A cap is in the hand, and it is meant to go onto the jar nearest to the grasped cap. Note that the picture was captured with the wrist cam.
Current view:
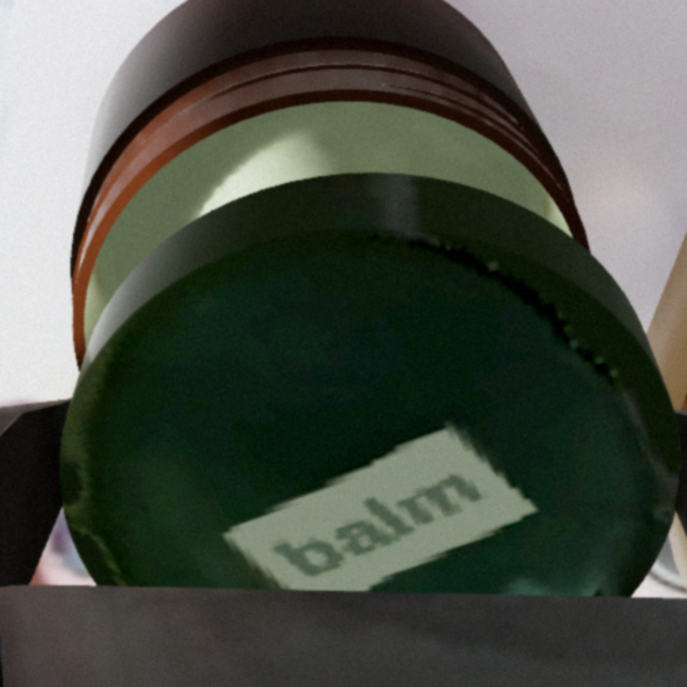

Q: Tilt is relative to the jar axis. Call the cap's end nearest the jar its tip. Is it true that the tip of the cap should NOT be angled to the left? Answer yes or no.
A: no

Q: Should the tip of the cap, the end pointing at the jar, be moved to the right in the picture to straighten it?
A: No

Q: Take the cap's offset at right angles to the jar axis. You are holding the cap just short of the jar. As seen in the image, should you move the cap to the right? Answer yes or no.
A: No

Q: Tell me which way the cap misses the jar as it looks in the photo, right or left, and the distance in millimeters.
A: Right, 2 millimeters

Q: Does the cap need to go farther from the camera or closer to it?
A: Closer to the camera, by 13 mm.

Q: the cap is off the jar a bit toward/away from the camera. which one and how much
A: away, 13 mm

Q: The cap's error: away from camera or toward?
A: Away from the camera.
